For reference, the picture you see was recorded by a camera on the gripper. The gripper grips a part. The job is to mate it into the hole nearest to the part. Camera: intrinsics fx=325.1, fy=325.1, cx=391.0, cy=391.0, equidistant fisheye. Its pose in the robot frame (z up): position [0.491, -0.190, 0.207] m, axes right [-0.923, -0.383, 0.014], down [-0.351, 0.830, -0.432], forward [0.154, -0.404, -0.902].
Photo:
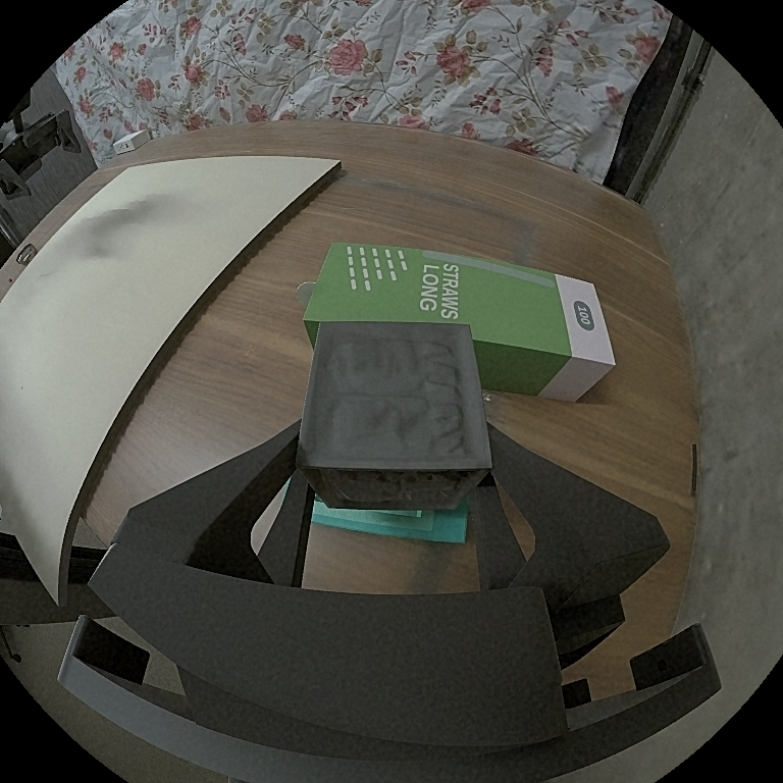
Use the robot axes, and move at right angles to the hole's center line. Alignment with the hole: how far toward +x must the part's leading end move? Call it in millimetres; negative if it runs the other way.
8.9
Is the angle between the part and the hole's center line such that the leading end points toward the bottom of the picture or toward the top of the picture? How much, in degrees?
down, 7°
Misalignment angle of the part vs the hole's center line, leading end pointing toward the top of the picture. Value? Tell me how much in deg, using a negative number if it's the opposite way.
-7
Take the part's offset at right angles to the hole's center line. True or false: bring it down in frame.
False
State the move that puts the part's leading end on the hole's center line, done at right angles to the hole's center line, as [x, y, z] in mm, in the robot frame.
[8.9, 0.7, 0.0]
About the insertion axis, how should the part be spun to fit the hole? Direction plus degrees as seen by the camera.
CW 7°
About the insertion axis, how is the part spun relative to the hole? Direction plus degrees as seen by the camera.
CCW 7°
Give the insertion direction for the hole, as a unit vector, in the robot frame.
[0.00, 0.00, -1.00]
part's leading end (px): [392, 451]
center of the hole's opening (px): [375, 458]
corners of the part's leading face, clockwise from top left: [337, 399], [447, 400], [455, 509], [327, 508]
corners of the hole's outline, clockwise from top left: [334, 404], [431, 417], [420, 517], [314, 501]
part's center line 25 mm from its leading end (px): [393, 426]
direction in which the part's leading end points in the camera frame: [-0.01, 0.54, 0.84]
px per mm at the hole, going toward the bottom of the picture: 1.9
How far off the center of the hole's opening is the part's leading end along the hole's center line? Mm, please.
Hard to tell from nearly end-on: roughly 10 to 28 mm. A side view would settle it.
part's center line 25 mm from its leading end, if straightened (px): [393, 434]
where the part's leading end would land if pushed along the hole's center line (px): [391, 464]
